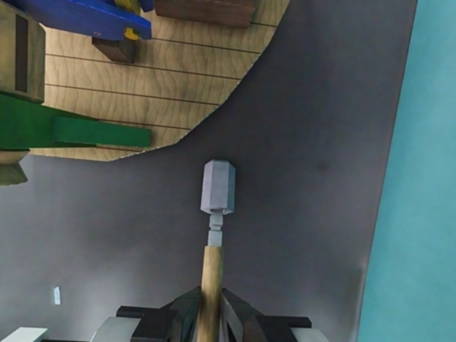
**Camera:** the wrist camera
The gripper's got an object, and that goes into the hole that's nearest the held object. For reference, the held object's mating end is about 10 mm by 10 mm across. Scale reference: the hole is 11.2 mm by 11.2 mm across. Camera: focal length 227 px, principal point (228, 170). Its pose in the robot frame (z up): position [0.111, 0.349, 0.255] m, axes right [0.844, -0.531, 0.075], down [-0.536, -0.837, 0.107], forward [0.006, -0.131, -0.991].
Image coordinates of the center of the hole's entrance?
(217, 210)
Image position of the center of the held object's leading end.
(216, 213)
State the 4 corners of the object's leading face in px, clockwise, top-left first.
(211, 211), (222, 212), (221, 215), (211, 214)
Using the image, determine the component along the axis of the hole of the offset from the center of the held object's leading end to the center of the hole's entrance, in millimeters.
3 mm
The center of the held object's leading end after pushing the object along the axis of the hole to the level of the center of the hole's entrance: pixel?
(216, 209)
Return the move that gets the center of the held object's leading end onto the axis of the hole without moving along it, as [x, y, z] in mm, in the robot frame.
[-0.5, -1.6, -2.8]
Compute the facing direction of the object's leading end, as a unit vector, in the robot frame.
[0.52, 0.67, -0.53]
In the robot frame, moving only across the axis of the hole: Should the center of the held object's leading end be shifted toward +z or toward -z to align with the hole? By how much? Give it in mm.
Hard to tell from this view: probably between 8 mm -z and 9 mm +z. I'd look again from closer, or from another side.
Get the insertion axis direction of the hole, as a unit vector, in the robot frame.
[0.53, 0.69, -0.49]
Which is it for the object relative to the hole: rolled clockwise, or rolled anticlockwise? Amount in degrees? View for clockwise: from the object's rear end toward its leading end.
Can't tell exactly from this view: somewhere between 22 degrees clockwise and 16 degrees anticlockwise. A closer look or another angle would help.
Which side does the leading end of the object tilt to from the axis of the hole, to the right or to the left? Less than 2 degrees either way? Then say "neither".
neither
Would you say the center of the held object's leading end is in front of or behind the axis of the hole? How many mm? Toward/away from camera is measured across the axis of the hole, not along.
Unclear from this view: somewhere between 6 mm in front and 9 mm behind. I'd look again from closer, or from another side.
